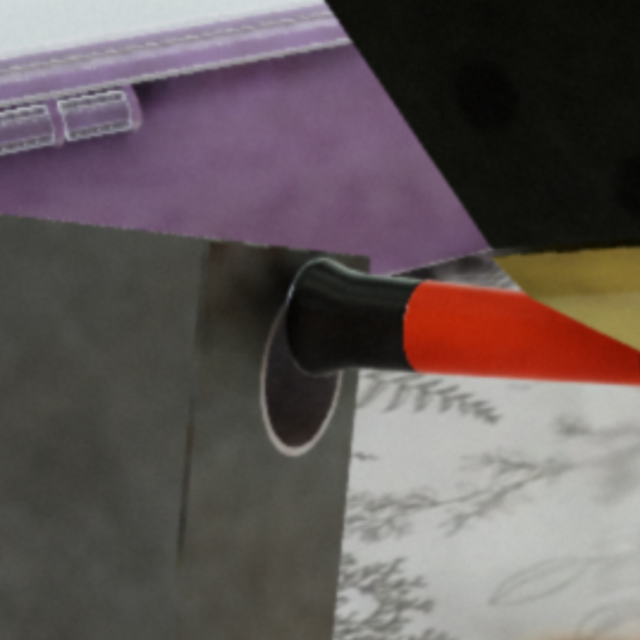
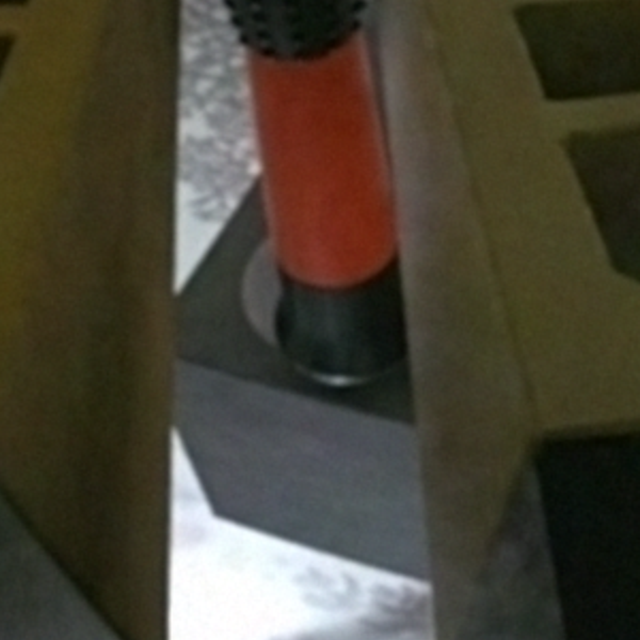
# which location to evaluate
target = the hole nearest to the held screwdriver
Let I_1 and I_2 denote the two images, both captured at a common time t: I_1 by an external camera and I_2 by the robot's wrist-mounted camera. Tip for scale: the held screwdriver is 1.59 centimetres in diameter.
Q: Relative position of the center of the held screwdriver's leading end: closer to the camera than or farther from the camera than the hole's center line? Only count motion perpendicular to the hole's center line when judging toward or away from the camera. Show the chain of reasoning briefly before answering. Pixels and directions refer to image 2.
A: Image 2: leading end at (350, 326), hole at (349, 278)
Image 1: leading end at (310, 316), hole at (304, 370)
Let g be the gap along the axis, d the offset away from image 2's camera, and s the offset to the right in image 2
s ≈ -1.0 mm
In image 2 it looks -5.3 mm out along the axis: 0.62 g + 0.78 d = -5.3
In image 1 it looks -0.2 mm out along the axis: 0.89 g + 0.29 d - 0.35 s = -0.2
Solving: g = 2.2 mm, d = -8.5 mm
=> closer
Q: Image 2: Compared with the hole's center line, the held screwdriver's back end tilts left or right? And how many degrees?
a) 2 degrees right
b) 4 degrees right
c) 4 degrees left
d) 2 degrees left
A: a
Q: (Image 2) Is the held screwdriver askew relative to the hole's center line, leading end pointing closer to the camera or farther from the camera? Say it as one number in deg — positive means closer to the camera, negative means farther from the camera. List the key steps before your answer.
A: If it were straight, the held screwdriver would be seen about 36° from end-on
It's seen about 33° from end-on
Its back end leans 36 - 33 = 3° closer to the camera, so its leading end points farther from the camera
=> -3
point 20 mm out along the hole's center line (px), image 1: (438, 389)
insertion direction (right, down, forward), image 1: [-0.95, -0.14, 0.29]
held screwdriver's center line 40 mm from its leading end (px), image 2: (309, 87)
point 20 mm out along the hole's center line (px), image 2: (324, 165)
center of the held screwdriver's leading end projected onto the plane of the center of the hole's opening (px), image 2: (352, 337)
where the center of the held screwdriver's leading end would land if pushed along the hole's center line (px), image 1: (296, 315)
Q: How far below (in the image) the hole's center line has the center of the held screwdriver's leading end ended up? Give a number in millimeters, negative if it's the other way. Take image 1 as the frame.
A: -7.3
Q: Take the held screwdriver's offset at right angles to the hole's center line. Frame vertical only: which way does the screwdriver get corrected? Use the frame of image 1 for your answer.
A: Toward the bottom
